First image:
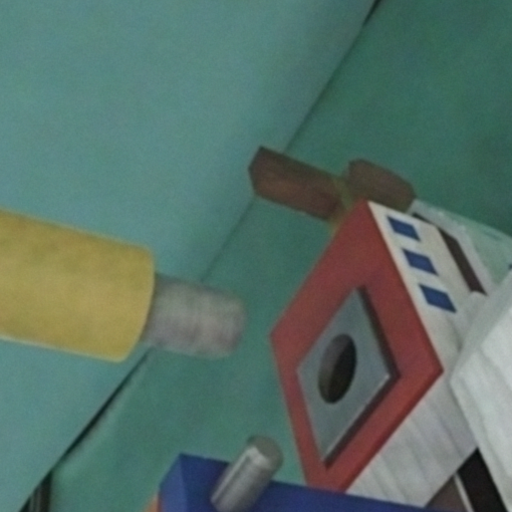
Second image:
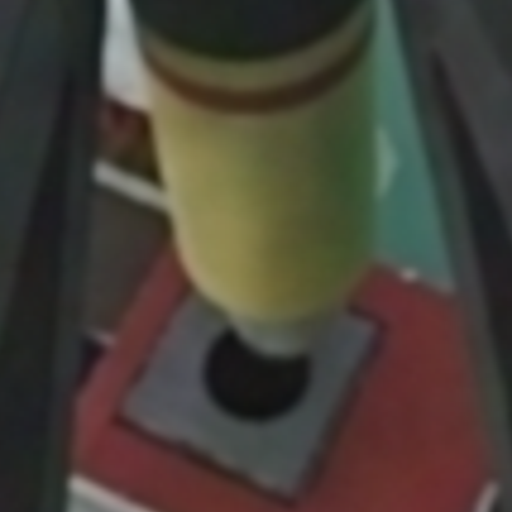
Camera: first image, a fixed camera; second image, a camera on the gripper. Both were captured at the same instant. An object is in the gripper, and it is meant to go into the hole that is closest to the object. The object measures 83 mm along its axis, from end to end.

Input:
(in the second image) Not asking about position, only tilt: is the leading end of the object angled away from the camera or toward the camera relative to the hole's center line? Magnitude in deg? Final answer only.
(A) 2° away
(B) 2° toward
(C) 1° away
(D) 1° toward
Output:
B
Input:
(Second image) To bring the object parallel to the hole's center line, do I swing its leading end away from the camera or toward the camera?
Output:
Away
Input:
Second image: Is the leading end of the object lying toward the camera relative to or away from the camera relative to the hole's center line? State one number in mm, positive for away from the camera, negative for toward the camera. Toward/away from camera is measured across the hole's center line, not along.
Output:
-2
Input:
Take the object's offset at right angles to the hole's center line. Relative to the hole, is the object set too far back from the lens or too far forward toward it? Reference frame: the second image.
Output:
Too far forward toward the lens, 2 mm.
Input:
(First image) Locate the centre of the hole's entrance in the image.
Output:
[336, 368]
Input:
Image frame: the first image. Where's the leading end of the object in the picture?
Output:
[232, 327]
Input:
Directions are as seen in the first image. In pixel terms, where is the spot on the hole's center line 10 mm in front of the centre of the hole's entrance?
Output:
[295, 357]
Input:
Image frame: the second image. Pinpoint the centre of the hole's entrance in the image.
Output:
[257, 369]
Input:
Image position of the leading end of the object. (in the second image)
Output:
[289, 311]
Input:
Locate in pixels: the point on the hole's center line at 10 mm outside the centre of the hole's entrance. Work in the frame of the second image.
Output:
[253, 340]
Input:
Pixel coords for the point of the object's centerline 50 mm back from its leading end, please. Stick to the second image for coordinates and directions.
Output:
[263, 84]
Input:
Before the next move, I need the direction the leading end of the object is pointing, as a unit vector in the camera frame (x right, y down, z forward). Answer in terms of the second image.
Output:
[0.01, 0.59, 0.81]
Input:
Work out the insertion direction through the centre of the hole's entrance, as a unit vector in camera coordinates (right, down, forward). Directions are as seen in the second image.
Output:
[0.00, 0.57, 0.82]
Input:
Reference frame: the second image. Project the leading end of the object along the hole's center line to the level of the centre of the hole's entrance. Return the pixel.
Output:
[296, 380]
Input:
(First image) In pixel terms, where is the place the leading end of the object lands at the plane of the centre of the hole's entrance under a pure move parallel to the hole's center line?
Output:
[329, 353]
